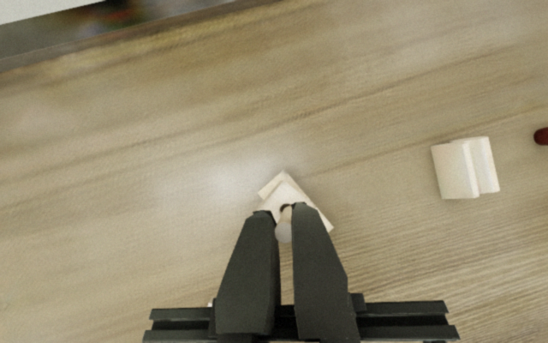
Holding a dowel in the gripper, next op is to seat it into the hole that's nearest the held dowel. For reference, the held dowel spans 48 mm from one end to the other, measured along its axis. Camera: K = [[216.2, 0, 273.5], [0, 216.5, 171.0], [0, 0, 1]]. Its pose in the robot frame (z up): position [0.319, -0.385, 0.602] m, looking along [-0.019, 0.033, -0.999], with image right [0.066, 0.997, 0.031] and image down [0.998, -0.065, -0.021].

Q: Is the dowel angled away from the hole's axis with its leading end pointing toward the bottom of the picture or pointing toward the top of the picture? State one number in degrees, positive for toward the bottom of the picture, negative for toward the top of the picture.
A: -0.8
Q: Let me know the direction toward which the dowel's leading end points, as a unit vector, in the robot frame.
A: [0.00, 0.15, -0.99]
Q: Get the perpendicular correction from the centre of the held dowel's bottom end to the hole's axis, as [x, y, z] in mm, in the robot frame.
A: [-1.1, -1.6, 0.0]
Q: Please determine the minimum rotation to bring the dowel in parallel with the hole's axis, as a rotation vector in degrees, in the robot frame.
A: [-9, 0, 0]
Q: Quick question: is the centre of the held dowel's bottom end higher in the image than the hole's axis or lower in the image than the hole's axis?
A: Lower
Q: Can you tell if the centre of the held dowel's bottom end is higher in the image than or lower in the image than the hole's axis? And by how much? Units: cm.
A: Lower, 0.10 cm
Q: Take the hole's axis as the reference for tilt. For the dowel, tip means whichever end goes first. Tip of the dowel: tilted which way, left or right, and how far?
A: 8.8° to the right
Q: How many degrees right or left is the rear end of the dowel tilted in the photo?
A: 8.8° left.
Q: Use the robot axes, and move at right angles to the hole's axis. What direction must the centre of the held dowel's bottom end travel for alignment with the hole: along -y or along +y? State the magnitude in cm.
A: -y, 0.16 cm
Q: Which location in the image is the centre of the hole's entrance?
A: x=286, y=210
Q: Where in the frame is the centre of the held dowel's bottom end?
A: x=289, y=213
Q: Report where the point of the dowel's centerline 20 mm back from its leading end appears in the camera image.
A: x=288, y=219
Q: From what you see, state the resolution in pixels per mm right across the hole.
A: 1.5
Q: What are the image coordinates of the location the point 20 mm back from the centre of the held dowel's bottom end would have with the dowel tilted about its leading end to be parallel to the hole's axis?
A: x=293, y=219
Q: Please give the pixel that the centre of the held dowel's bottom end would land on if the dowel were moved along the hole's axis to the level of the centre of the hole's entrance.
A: x=289, y=212
